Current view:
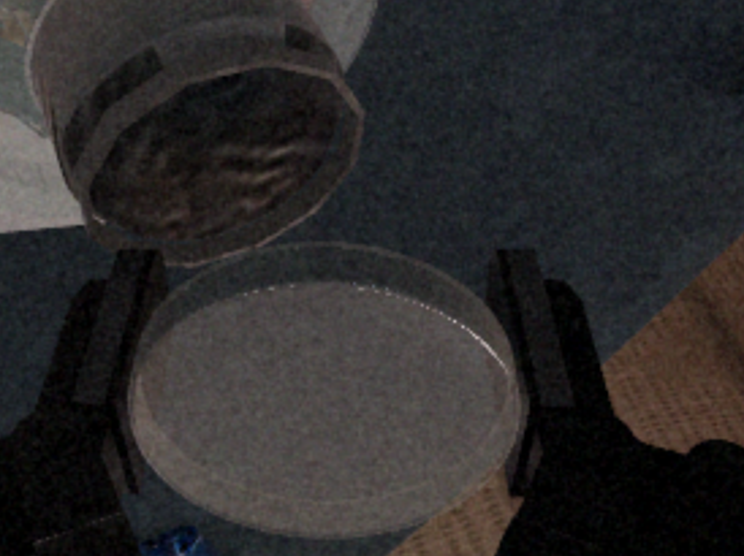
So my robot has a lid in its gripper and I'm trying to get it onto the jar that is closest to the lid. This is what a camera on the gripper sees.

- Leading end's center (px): (324, 391)
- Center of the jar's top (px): (226, 174)
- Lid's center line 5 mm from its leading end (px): (323, 415)
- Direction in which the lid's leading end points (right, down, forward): [0.05, -0.75, 0.66]
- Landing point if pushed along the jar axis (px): (227, 181)
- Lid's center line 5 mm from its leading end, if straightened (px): (336, 418)

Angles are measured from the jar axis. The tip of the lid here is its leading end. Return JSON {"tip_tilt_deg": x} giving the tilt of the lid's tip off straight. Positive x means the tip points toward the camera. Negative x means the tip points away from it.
{"tip_tilt_deg": -22}

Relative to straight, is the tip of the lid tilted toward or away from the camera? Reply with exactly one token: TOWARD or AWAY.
AWAY

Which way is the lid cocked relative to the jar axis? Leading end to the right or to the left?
Right

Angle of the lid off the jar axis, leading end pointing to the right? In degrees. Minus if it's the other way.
19

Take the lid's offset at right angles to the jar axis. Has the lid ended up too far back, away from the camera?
Yes
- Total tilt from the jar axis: 29°
